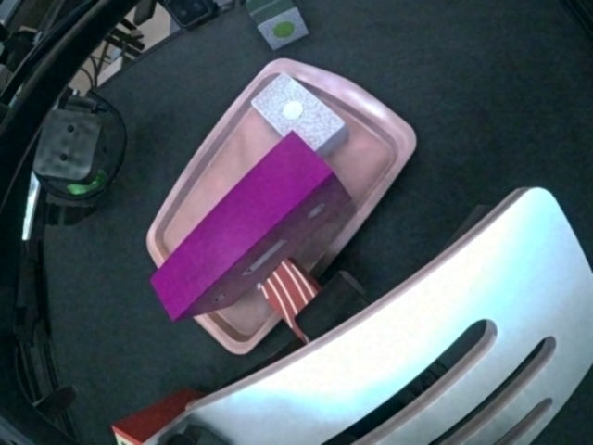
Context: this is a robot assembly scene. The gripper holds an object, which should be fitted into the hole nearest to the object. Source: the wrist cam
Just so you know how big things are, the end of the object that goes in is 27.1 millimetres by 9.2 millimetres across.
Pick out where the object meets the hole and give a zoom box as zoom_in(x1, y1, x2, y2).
zoom_in(230, 220, 340, 330)
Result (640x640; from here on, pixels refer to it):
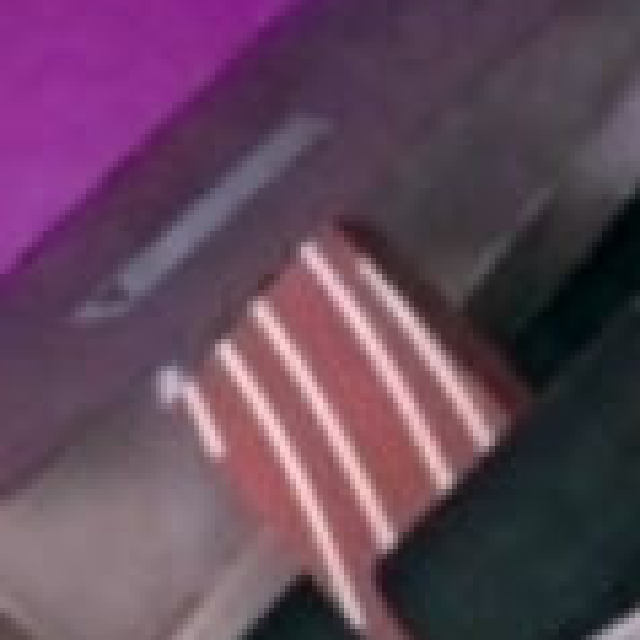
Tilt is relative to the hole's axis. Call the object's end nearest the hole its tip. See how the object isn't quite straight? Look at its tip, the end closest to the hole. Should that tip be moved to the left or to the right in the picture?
Right
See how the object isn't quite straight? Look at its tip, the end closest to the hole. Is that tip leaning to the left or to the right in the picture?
Left
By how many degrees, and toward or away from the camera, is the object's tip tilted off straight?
6.2 degrees, away from the camera.
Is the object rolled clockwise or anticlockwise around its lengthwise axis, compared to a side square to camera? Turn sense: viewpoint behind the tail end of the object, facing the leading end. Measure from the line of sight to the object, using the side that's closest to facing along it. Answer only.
Anticlockwise
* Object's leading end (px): (266, 309)
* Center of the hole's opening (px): (201, 221)
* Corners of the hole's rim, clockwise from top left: (87, 306), (278, 132), (315, 136), (131, 301)
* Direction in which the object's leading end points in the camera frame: [-0.64, -0.66, 0.38]
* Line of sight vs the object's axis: 72.5°
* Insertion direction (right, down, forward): [-0.61, -0.74, 0.29]
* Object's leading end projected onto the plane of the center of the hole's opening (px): (201, 222)
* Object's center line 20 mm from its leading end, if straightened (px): (385, 464)
